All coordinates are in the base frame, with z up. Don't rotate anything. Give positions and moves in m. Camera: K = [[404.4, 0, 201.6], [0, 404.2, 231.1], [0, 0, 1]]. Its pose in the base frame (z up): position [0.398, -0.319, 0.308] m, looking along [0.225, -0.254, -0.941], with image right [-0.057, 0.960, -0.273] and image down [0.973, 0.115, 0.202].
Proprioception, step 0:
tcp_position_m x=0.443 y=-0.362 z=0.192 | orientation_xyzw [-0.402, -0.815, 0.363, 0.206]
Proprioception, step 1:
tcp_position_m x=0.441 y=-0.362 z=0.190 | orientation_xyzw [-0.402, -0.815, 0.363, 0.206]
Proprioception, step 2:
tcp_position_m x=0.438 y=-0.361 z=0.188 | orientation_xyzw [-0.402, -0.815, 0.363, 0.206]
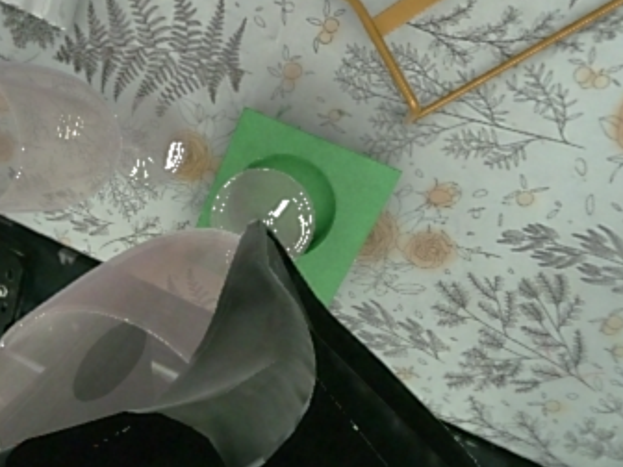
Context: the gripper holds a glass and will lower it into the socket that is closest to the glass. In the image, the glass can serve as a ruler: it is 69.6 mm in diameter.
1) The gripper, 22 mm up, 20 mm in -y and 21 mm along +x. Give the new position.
x=0.459 y=-0.381 z=0.210
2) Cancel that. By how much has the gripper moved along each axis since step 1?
x=-0.003 y=0.001 z=-0.002
